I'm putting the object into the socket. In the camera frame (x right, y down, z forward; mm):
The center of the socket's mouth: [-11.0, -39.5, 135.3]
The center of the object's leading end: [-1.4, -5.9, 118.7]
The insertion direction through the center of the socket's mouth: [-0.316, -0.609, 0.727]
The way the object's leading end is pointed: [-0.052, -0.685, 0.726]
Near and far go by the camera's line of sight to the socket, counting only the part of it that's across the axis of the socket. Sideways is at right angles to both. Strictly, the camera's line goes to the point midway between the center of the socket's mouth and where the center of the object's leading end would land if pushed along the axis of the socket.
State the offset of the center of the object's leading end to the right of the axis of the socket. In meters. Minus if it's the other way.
-0.008
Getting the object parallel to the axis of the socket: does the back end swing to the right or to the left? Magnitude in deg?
15° right
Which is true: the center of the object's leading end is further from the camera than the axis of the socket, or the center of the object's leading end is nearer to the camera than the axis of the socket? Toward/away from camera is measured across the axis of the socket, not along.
further
